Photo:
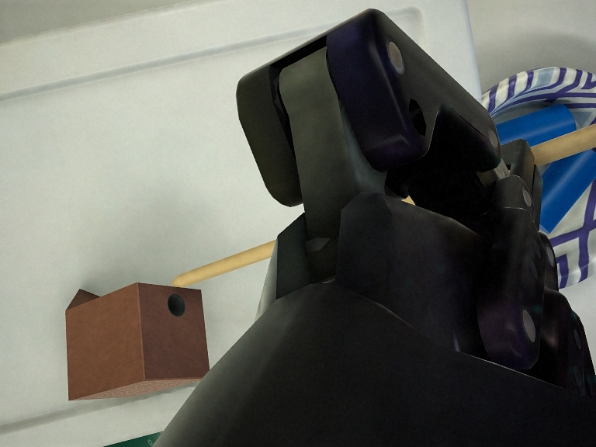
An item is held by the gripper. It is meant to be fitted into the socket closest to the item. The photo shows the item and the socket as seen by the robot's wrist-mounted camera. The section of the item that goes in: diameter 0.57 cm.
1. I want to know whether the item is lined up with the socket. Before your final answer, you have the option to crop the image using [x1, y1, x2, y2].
[120, 240, 220, 340]
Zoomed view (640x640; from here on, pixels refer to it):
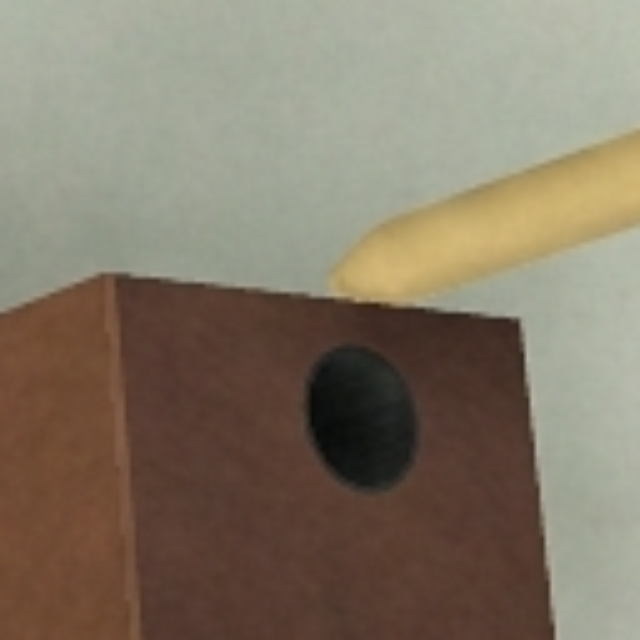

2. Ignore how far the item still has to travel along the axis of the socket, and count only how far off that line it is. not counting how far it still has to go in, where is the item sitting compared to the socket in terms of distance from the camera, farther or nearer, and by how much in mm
nearer, 4 mm

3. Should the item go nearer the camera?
No

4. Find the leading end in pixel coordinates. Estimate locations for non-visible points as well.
(339, 282)

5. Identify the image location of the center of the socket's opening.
(361, 419)

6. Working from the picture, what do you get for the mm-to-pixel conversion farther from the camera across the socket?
11.2

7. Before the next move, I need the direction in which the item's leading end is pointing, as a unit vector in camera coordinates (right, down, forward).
[-0.82, 0.30, 0.50]

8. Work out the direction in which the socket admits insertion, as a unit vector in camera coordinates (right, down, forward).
[-0.79, 0.31, 0.54]

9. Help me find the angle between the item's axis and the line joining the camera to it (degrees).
48

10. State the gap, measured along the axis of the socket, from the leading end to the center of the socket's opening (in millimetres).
6

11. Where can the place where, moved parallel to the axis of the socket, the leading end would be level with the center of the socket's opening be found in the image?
(277, 305)
